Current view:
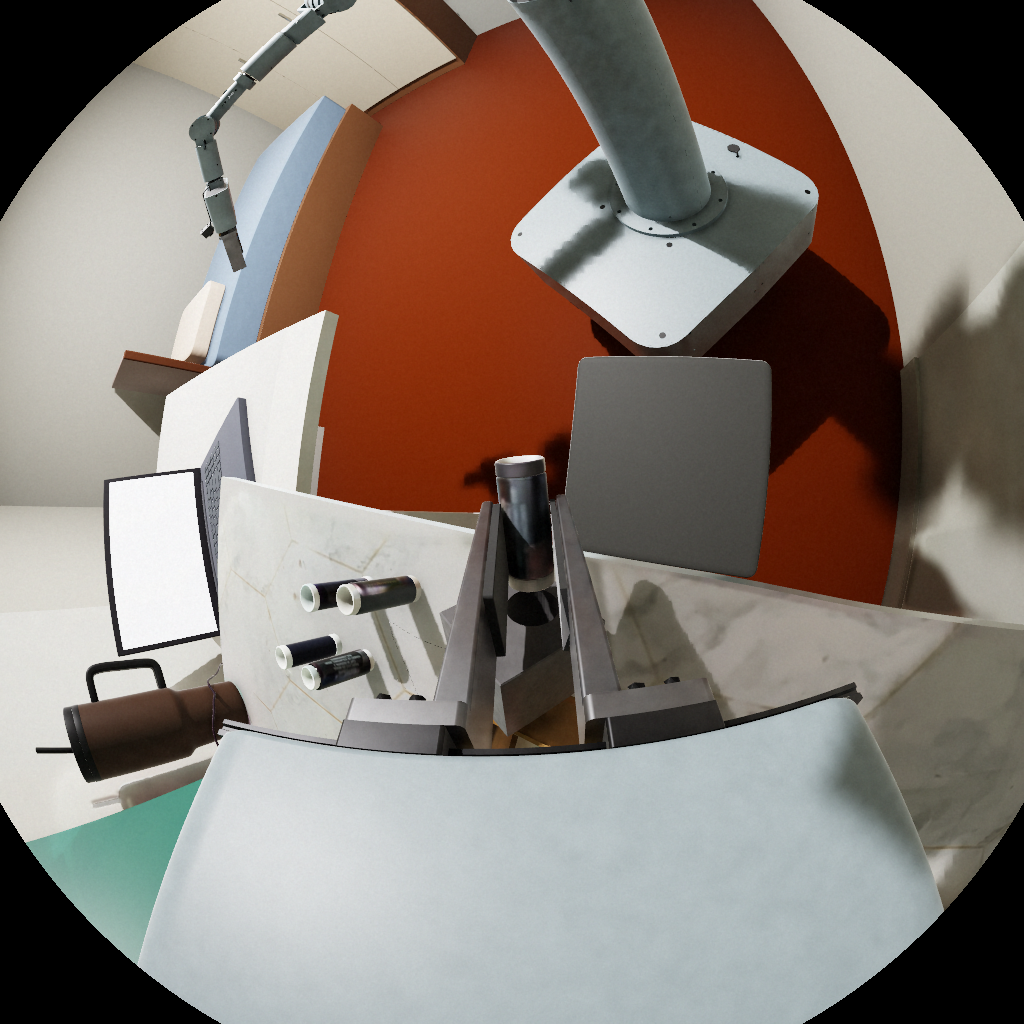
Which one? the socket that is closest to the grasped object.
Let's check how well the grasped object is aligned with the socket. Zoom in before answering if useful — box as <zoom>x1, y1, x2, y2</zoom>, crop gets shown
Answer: <zoom>350, 440, 620, 710</zoom>
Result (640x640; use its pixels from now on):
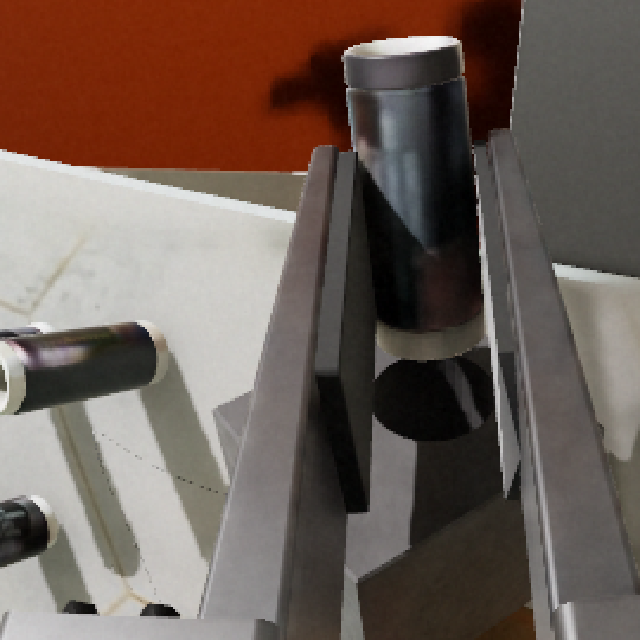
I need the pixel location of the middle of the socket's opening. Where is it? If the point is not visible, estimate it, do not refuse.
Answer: (432, 395)
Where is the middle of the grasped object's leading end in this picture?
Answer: (431, 336)
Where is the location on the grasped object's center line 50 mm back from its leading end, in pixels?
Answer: (402, 55)
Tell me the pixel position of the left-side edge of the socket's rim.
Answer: (369, 397)
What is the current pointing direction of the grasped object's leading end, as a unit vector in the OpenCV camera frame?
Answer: [0.11, 0.96, 0.27]
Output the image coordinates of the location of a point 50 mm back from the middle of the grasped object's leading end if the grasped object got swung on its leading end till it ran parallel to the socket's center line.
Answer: (421, 81)
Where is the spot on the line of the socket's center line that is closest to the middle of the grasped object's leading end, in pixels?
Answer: (430, 346)
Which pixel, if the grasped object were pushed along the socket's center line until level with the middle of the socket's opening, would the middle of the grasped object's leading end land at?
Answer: (432, 385)
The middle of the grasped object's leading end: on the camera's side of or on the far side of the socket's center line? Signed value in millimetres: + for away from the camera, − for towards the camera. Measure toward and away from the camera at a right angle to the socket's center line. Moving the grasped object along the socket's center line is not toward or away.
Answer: 3
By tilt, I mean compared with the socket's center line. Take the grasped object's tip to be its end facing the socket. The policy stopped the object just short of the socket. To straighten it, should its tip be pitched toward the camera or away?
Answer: Its tip should be pitched away from the camera.
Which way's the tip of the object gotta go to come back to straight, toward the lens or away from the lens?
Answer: Away
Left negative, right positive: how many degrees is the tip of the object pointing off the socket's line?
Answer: 3°
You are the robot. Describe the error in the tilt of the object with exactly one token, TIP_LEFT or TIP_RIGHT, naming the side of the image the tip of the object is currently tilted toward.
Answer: TIP_RIGHT
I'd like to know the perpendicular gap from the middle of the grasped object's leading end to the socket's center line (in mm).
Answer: 3 mm
